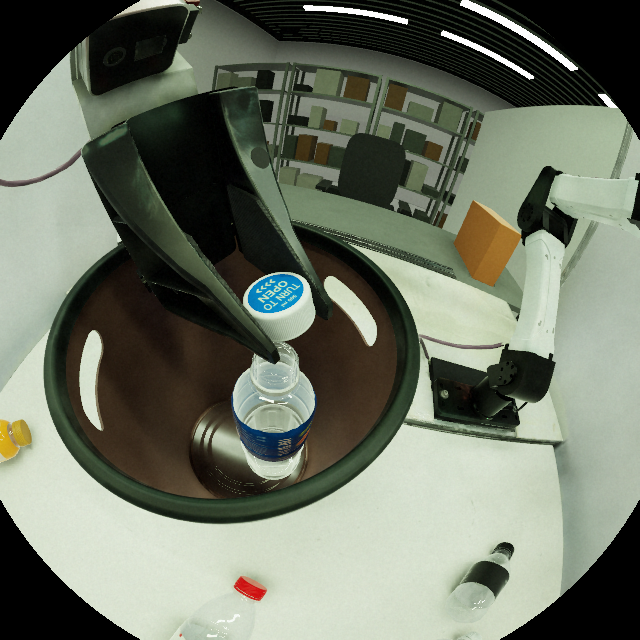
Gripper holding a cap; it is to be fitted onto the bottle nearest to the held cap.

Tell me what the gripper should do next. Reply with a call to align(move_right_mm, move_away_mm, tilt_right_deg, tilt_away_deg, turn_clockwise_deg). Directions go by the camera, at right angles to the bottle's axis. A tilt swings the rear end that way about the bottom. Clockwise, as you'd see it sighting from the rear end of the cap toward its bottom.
align(-1.5, 0.6, 17, 4, 0)
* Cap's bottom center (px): (282, 315)
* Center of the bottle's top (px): (275, 356)
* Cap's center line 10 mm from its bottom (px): (277, 300)
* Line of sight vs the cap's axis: 45°
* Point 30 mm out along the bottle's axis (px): (278, 318)
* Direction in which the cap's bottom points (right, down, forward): [0.11, 0.66, 0.74]
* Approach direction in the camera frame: [-0.18, 0.71, 0.68]
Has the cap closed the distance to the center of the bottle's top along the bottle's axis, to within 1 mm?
No
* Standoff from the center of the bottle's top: 0.033 m
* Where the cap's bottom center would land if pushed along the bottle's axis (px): (278, 357)
